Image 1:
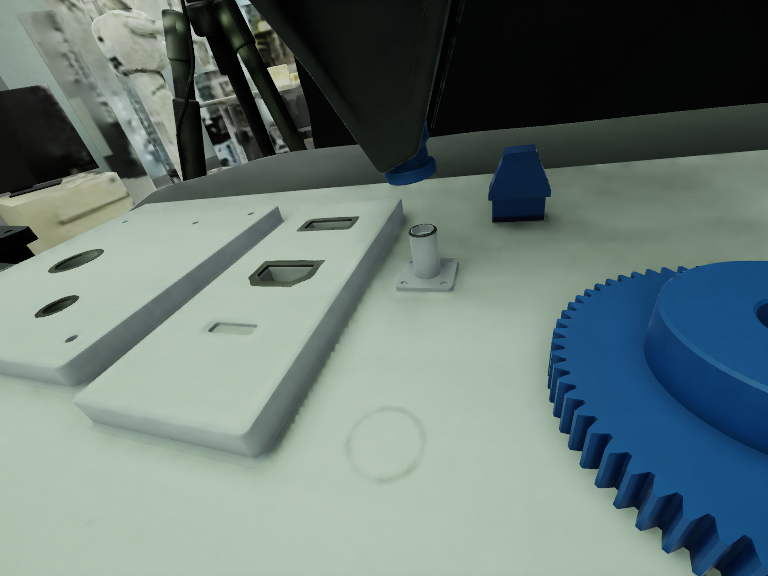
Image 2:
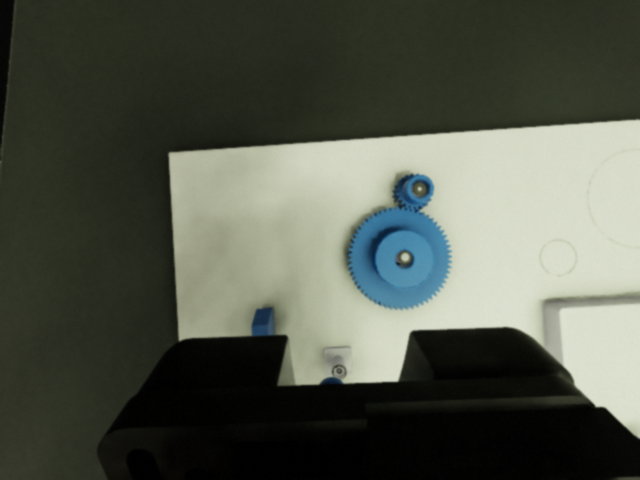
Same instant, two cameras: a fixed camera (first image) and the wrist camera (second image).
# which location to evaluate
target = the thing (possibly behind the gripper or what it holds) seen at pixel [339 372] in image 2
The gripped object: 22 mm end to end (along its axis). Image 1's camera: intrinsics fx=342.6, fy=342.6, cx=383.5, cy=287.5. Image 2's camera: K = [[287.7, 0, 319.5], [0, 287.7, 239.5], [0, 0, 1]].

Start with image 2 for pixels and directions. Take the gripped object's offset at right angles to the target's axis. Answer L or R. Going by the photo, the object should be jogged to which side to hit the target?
R

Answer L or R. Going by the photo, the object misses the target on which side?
L

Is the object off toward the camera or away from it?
away

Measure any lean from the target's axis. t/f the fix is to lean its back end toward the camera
true

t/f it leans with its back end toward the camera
false
